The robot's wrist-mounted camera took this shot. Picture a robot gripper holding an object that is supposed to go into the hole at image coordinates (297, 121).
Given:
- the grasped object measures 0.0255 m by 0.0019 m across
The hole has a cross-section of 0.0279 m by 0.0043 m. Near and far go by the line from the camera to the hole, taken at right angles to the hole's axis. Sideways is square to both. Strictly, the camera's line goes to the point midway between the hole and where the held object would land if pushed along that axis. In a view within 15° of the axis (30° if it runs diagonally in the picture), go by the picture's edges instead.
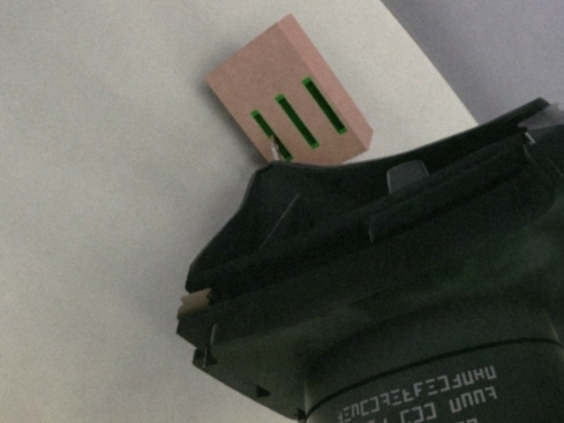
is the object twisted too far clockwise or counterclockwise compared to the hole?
clockwise
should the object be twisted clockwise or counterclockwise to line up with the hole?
counterclockwise
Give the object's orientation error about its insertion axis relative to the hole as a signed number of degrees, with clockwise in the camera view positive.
22°
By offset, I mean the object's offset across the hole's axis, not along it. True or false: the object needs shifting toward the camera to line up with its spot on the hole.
True
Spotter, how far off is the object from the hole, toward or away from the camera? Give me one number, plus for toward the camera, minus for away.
-15 mm
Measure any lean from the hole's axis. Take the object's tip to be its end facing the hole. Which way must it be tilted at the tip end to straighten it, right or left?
right
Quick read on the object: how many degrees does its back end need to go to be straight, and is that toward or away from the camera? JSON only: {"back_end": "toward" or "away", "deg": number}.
{"back_end": "away", "deg": 12}
